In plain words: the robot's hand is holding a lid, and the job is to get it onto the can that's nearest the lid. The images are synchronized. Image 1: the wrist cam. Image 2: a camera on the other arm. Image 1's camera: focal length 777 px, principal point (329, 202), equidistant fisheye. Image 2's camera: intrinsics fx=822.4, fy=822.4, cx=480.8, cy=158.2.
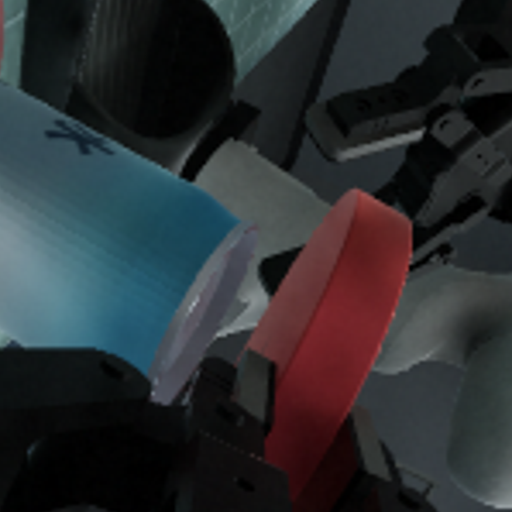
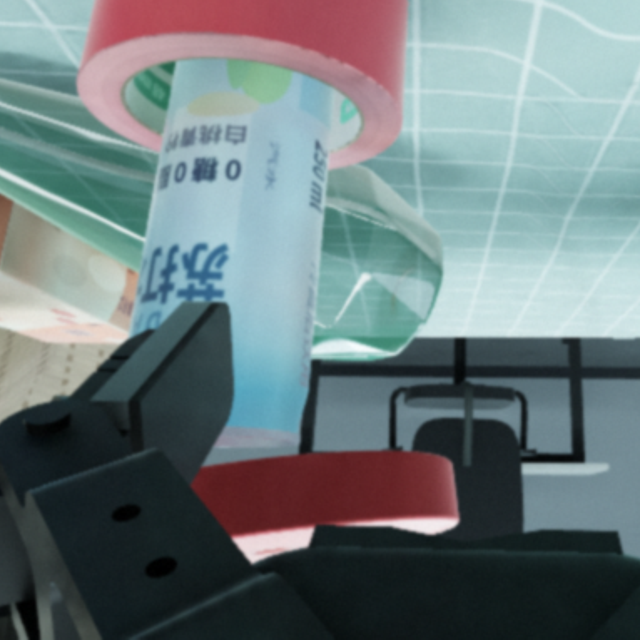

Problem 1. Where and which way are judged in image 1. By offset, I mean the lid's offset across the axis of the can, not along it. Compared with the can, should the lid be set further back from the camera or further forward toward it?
Further forward
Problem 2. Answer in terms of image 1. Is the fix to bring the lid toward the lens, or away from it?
Toward the lens, 23 mm.
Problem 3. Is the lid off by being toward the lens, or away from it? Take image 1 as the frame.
Away from the lens, 23 mm.
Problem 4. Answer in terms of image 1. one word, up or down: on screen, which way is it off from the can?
down
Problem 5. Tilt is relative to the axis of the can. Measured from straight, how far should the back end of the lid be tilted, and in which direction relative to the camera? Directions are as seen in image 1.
10°, toward the camera
